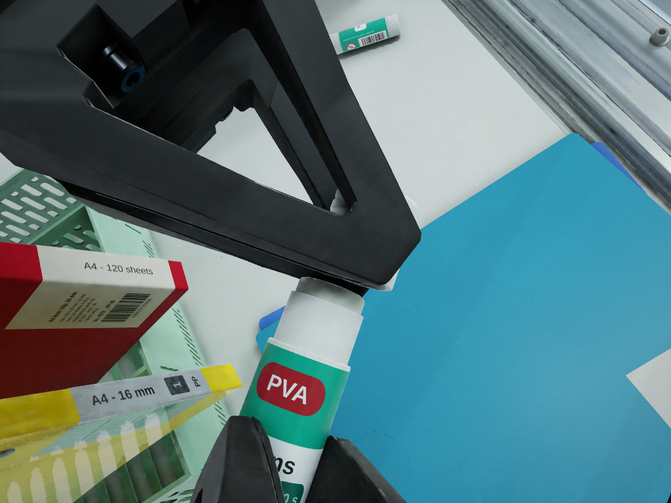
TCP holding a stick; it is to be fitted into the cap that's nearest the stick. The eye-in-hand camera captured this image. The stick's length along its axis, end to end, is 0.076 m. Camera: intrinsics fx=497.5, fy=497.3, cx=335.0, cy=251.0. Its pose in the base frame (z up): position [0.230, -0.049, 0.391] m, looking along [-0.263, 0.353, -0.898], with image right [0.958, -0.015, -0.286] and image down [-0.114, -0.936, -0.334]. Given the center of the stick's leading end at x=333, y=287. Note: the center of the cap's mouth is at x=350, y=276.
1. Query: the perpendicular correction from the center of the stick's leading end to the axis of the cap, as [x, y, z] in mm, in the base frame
[2.6, -1.1, -0.5]
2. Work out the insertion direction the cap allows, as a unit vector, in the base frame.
[0.39, 0.92, 0.04]
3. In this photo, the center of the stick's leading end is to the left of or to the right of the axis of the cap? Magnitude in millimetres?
2.8 mm left
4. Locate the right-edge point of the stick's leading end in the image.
x=365, y=299
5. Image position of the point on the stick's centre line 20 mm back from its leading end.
x=302, y=373
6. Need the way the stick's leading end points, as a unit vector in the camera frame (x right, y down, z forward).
[0.34, -0.92, 0.19]
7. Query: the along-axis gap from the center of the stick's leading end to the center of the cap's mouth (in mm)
3.9
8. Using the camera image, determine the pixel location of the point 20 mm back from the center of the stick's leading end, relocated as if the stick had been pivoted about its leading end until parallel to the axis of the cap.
x=301, y=372
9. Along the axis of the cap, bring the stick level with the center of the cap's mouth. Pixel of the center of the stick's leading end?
x=339, y=272
